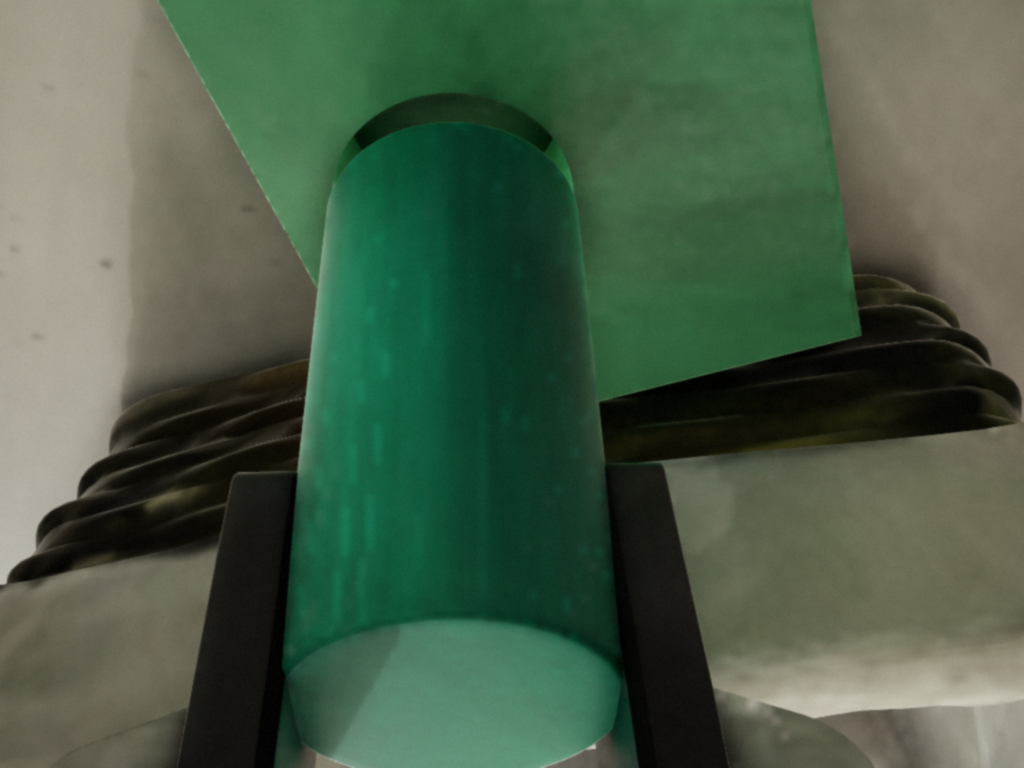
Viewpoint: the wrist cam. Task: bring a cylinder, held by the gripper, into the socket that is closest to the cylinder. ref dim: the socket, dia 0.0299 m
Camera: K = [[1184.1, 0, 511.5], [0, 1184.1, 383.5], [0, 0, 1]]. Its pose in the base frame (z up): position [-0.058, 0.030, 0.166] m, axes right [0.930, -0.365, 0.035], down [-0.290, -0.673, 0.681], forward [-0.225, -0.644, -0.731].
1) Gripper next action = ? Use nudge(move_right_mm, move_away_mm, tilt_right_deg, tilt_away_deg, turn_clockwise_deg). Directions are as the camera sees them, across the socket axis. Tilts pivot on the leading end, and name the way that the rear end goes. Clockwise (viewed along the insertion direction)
nudge(0.0, 4.6, 0, -5, 0)
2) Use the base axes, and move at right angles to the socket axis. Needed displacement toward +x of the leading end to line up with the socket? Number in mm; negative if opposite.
-2
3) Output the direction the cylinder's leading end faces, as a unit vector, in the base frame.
[0.03, 0.08, -1.00]
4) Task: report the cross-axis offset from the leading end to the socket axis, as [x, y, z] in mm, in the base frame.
[-1.8, -4.2, 0.0]
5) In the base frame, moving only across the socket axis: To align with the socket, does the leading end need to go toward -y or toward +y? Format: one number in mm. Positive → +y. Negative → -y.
-4
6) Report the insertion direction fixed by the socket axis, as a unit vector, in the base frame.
[0.00, 0.00, -1.00]
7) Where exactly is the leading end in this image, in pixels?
[453, 223]
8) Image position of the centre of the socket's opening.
[453, 200]
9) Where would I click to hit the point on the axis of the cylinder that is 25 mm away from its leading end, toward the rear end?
[452, 386]
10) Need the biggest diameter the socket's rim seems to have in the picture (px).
241
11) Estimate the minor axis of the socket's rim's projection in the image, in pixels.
201
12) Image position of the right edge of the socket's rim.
[573, 201]
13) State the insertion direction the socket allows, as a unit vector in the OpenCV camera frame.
[-0.04, -0.68, 0.73]
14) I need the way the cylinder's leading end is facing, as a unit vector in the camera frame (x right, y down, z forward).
[-0.03, -0.74, 0.67]
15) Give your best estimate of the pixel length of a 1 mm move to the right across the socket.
8.0
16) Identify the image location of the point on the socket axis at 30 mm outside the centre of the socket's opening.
[453, 361]
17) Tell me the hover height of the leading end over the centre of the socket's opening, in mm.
11
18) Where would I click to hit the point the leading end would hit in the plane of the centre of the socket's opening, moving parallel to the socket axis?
[453, 169]
